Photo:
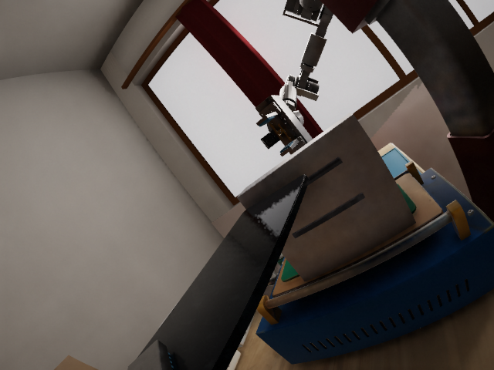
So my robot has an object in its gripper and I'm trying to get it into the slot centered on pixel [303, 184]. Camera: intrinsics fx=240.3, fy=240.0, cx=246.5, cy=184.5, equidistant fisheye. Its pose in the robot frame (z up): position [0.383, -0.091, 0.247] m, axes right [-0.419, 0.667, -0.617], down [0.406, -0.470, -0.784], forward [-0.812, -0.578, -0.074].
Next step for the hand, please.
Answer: Swing the object's back end 2° right and 12° towards the camera, pivoting on its leading end. Move the object 19.6 mm right and 16.1 mm towards the camera. Then guide it straight in.
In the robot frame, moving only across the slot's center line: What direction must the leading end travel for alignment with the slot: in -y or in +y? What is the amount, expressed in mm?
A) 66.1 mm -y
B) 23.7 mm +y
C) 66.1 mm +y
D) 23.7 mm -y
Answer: B
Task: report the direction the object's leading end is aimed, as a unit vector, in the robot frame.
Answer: [-1.00, 0.02, 0.08]
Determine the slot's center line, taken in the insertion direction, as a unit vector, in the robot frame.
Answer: [-0.99, -0.17, 0.00]
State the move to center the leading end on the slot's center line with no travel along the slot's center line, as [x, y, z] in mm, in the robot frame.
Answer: [-4.1, 23.7, -8.0]
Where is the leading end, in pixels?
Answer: [274, 194]
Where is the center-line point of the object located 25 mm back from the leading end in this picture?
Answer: [264, 211]
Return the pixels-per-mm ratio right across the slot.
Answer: 1.2
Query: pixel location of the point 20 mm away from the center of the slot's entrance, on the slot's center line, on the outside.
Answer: [301, 192]
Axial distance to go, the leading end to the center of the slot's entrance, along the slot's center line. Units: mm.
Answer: Unclear from this far: probably 0 to 12 mm. A closer look would help.
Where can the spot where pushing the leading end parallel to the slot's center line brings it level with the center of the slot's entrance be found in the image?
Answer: [276, 191]
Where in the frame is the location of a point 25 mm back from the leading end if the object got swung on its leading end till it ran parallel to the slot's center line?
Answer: [268, 206]
